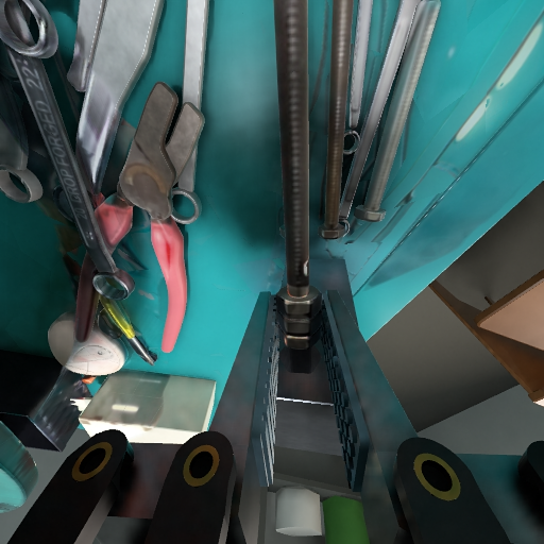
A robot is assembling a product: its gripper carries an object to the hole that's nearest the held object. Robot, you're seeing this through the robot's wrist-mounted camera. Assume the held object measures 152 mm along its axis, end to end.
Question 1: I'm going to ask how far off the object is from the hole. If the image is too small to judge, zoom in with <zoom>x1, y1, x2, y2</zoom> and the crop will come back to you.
<zoom>140, 200, 390, 450</zoom>
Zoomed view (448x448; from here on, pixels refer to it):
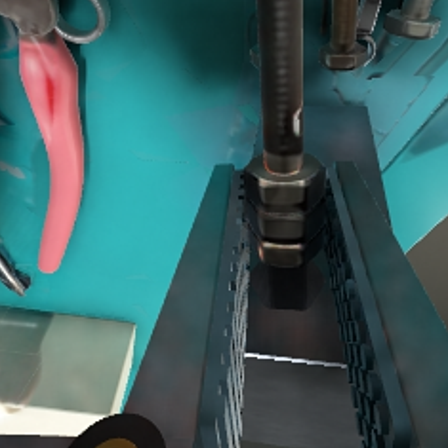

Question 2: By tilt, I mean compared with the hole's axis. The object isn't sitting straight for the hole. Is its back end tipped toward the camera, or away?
Away
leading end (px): (286, 244)
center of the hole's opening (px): (286, 278)
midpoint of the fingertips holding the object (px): (284, 209)
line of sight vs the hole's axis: 35.2°
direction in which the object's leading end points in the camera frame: [0.07, 0.91, 0.40]
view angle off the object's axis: 50.4°
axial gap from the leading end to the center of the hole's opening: 13.6 mm
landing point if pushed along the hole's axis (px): (286, 278)
